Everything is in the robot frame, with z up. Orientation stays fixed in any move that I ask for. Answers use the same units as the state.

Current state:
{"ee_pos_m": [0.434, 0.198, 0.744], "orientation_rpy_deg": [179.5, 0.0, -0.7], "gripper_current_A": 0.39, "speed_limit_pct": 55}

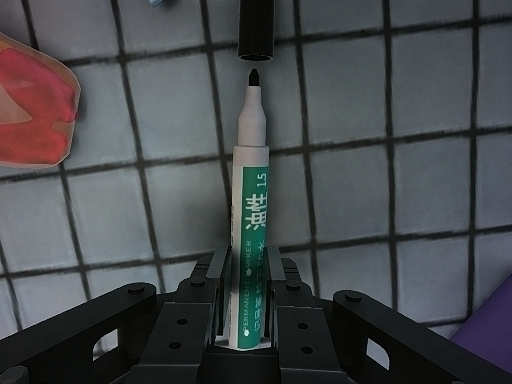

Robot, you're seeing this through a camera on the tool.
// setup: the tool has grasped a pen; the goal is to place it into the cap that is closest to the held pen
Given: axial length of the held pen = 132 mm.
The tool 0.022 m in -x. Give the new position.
[0.412, 0.198, 0.744]
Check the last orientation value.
[179.5, 0.0, -0.7]
